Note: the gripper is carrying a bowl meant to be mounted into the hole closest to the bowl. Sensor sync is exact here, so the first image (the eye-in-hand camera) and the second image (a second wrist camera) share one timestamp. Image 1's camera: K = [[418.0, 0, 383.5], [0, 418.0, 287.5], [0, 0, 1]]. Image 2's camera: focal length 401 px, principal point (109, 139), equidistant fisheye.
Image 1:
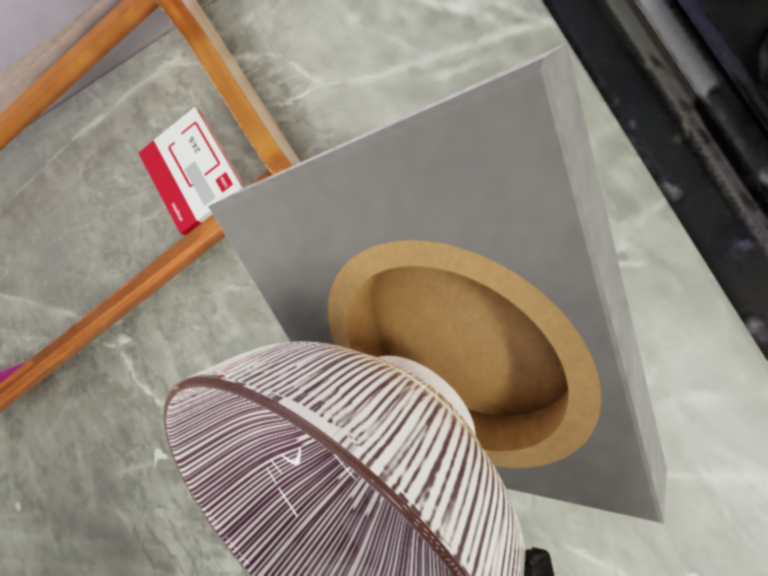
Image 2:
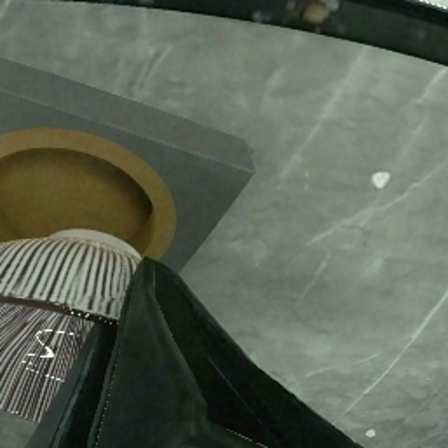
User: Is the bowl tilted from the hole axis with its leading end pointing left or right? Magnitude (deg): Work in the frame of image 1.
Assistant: Right, 4°
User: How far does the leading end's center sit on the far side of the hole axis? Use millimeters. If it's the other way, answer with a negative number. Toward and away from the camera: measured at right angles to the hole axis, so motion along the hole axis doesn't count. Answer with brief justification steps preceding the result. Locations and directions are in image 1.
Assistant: Image 1: leading end at (412, 411), hole at (443, 367)
Image 2: leading end at (91, 267), hole at (61, 223)
Let g be the gap along the axis, d the offset away from image 1's camera, and s the offset to the right in image 1
s ≈ -1.0 mm
In image 1 it looks 19.5 mm out along the axis: 0.77 g + 0.63 d = 19.5
In image 2 it looks 16.7 mm across the axis (right is positive): 0.64 d + 0.77 s = 16.7
Solving: g = 3.0 mm, d = 27.3 mm
Answer: 27.3
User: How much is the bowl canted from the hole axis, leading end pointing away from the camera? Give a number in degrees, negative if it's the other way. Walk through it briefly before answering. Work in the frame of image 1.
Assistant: If it were straight, the bowl would be seen about 58° from end-on
It's seen about 53° from end-on
Its rear end leans 58 - 53 = 5° toward the camera, so its leading end points away from the camera
Answer: 5
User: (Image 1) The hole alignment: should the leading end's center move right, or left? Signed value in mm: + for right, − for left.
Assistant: 1.0
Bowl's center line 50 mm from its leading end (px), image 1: (325, 527)
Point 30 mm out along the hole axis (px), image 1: (398, 439)
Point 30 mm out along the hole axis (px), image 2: (49, 283)
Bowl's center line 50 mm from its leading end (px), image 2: (64, 367)
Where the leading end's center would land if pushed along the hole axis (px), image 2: (91, 262)
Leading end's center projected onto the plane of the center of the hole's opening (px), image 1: (416, 405)
